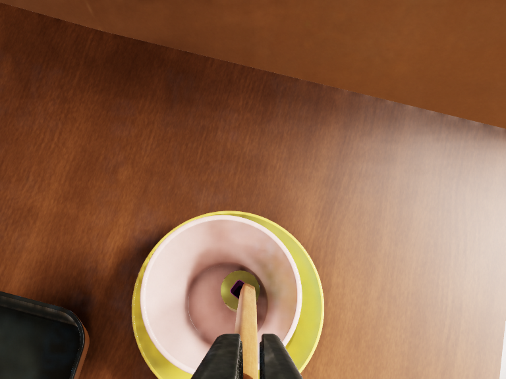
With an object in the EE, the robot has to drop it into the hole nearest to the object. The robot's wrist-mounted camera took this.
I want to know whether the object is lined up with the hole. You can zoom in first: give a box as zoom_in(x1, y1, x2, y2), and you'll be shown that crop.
zoom_in(200, 240, 300, 340)
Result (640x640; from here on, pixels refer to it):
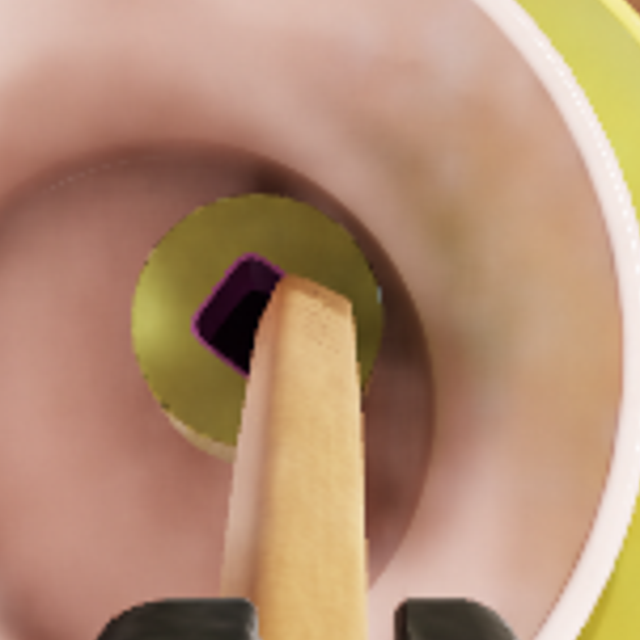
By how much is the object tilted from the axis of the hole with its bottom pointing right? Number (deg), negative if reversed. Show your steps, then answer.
Bottom at (304, 321)
50 mm back along its center line: (300, 393)
If it were straight, that would be at (303, 258)
The difference has a component of 2.4 px left
At about 13.86 px/mm, that's 2.4 / 13.86 = 0.2 mm
Its tail end leans asin(0.2 / 50) = 0° that way
Answer: 0
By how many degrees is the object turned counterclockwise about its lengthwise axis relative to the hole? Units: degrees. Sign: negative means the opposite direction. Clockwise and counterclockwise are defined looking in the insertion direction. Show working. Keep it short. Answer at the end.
Across its bottom, its midline runs from (267, 305) to (340, 337)
Matched to the hole, that would run from (272, 296) to (336, 345)
So it's rolled about 14° counterclockwise
Answer: 14
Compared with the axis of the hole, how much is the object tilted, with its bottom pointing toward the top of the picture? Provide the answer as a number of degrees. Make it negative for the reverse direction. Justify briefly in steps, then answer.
Bottom at (304, 321)
50 mm back along its center line: (300, 393)
If it were straight, that would be at (303, 258)
The difference has a component of 133.6 px toward the bottom of the picture
At about 13.99 px/mm, that's 133.6 / 13.99 = 9.5 mm
Its tail end leans asin(9.5 / 50) = 11° that way, so its bottom points toward the top of the picture
Answer: 11
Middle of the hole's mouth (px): (256, 319)
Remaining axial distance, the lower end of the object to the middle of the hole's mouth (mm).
Can't tell exactly from nearly end-on: roughly 0 to 19 mm. A look from the side would help.
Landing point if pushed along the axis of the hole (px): (304, 322)
